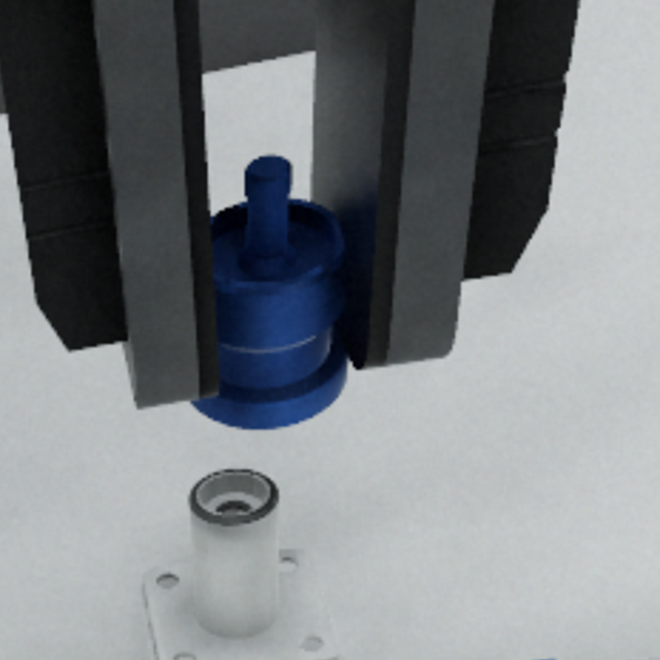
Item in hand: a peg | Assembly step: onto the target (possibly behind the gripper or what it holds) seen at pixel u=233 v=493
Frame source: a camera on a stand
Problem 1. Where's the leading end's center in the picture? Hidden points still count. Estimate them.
(263, 380)
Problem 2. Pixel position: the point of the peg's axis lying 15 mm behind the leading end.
(266, 241)
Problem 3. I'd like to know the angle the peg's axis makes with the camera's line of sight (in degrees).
49°
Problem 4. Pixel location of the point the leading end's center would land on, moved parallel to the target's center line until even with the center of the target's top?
(264, 476)
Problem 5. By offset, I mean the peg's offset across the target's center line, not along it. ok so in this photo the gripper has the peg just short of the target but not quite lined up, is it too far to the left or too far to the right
too far to the right
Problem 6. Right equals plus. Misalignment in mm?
2.9 mm
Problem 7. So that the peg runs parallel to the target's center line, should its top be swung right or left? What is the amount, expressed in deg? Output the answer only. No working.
Left, 1°
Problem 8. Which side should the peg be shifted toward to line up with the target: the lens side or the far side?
the lens side
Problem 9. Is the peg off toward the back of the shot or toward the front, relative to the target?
Toward the back
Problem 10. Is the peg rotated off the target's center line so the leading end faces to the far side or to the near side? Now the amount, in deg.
Far side, 8°
